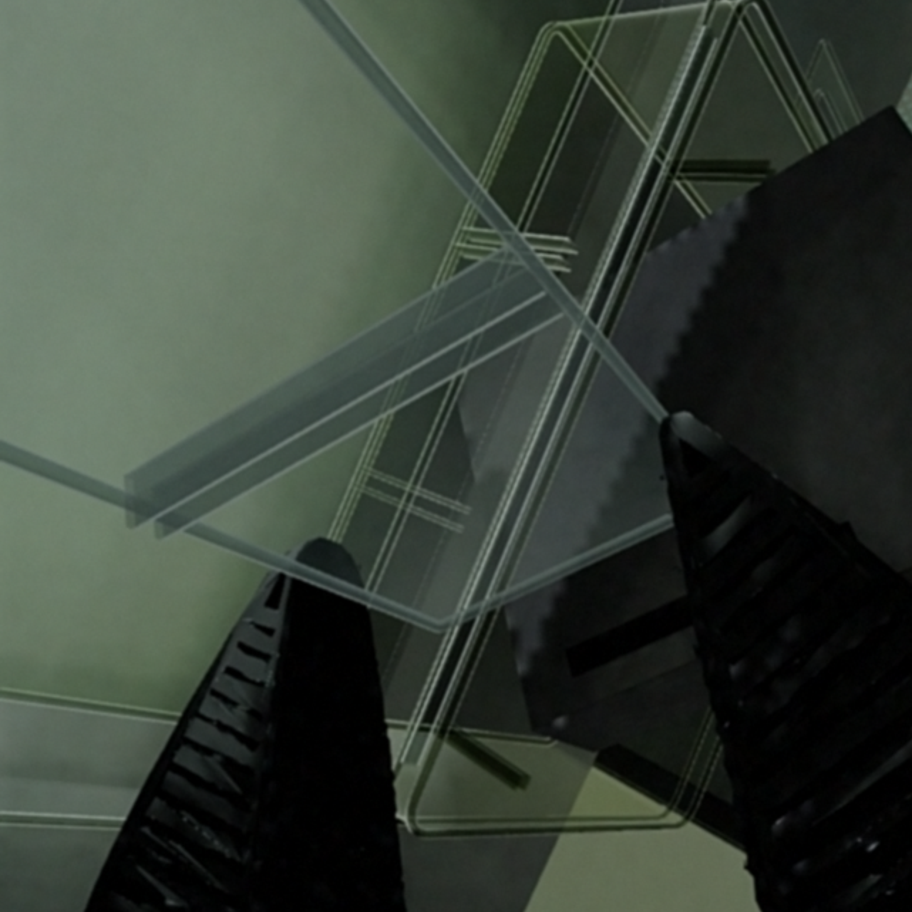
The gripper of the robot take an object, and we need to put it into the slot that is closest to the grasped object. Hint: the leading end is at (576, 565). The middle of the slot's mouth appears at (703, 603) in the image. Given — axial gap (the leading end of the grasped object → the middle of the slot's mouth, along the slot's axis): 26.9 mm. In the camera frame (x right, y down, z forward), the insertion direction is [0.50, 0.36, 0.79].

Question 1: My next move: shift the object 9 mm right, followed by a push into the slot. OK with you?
No. Swing the object's tail end 3° left and 3° toward the top of the picture, pivoting on its leading end. Then make that move, and guide it straight in.
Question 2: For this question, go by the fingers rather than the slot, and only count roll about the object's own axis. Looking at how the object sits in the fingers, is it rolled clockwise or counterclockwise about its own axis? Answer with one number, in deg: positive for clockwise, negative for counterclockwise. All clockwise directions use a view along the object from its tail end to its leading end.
-9
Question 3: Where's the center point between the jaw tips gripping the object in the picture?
(484, 471)
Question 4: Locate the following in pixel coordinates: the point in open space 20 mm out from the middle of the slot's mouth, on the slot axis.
(652, 563)
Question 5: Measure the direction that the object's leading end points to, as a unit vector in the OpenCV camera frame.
[0.45, 0.32, 0.83]
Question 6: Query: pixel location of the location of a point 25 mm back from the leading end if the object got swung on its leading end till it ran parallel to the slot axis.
(477, 498)
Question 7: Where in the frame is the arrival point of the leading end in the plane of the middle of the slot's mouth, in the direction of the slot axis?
(654, 617)
